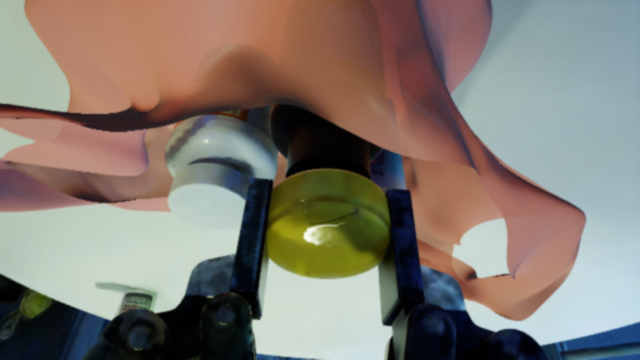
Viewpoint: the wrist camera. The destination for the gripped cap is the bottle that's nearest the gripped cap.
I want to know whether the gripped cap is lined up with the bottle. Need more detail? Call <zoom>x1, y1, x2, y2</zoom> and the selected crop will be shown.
<zoom>230, 90, 460, 320</zoom>
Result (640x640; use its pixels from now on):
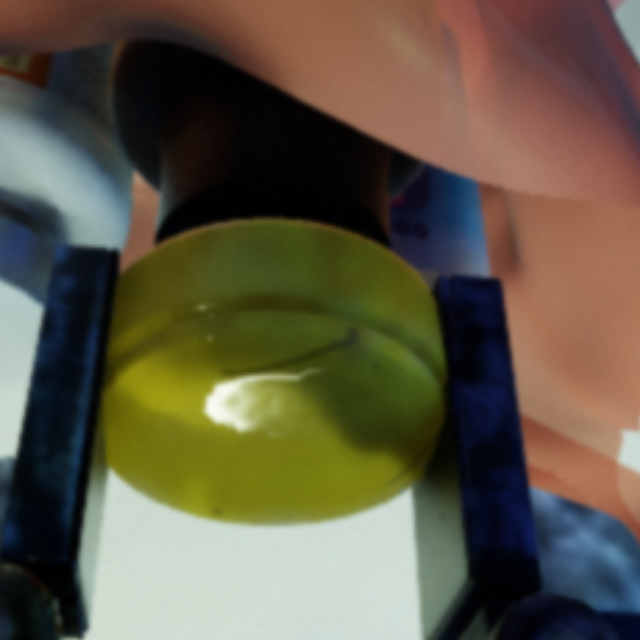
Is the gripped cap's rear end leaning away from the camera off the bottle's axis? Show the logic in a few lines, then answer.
If it were straight, the gripped cap would be seen about 57° from end-on
It's seen about 52° from end-on
Its rear end leans 57 - 52 = 5° towards the camera, so its leading end points away from the camera
Final answer: No
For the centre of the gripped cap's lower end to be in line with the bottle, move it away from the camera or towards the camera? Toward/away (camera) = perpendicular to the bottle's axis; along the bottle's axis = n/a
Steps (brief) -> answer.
Leading end at (270, 336), bottle at (271, 256)
Gap along the axis ≈ 17.3 mm
Pushed straight on, it lands at (273, 224)
Its miss has a component of 32.5 px towards the camera
Scale that way ≈ 4.75 px/mm
Offset = 32.5 / 4.75 = 6.8 mm
Final answer: Away
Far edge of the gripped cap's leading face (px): (267, 430)
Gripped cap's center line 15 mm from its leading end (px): (268, 444)
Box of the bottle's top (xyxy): [154, 178, 390, 322]
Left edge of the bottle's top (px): (152, 252)
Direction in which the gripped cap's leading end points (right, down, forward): [0.02, -0.73, 0.68]
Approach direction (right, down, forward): [0.04, -0.79, 0.61]
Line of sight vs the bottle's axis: 52 degrees
